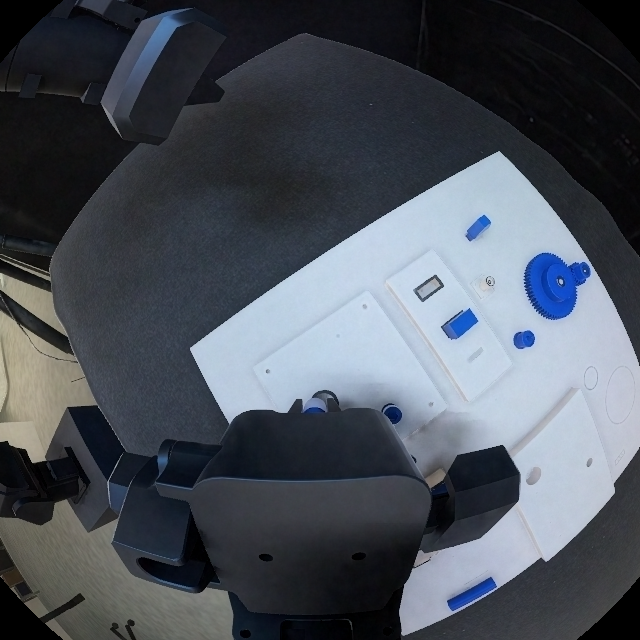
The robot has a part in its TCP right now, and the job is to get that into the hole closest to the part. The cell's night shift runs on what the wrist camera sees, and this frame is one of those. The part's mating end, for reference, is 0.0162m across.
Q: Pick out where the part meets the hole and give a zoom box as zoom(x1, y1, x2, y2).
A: zoom(250, 330, 350, 430)
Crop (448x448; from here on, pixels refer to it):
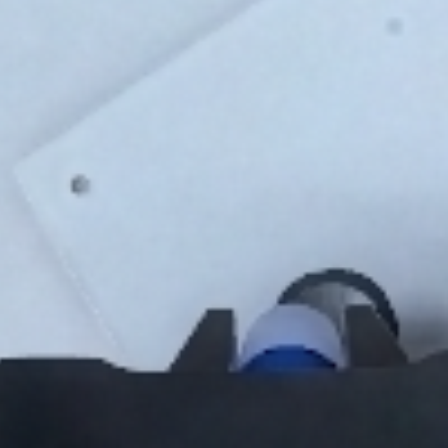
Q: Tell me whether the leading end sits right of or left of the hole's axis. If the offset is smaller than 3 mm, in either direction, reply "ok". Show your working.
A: Leading end at (292, 351), hole at (332, 333)
Gap along the axis ≈ 4.4 mm
Pushed straight in, it lands at (296, 347)
Its miss has a component of 36.4 px left
Scale that way ≈ 5.93 px/mm
Offset = 36.4 / 5.93 = 6.1 mm
Answer: Left
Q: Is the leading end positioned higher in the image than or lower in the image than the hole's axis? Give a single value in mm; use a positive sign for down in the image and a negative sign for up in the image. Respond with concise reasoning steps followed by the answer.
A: Leading end at (292, 351), hole at (332, 333)
Gap along the axis ≈ 4.4 mm
Pushed straight in, it lands at (296, 347)
Its miss has a component of 14.6 px down in the image
Scale that way ≈ 5.84 px/mm
Offset = 14.6 / 5.84 = 2.5 mm
Answer: +2.5
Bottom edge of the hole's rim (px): (332, 384)
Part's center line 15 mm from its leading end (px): (291, 365)
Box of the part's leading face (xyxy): [243, 303, 341, 398]
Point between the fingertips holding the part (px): (279, 332)
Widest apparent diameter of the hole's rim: 102 px
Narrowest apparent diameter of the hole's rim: 99 px
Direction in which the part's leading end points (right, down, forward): [-0.01, 0.17, 0.99]
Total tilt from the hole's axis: 8 deg
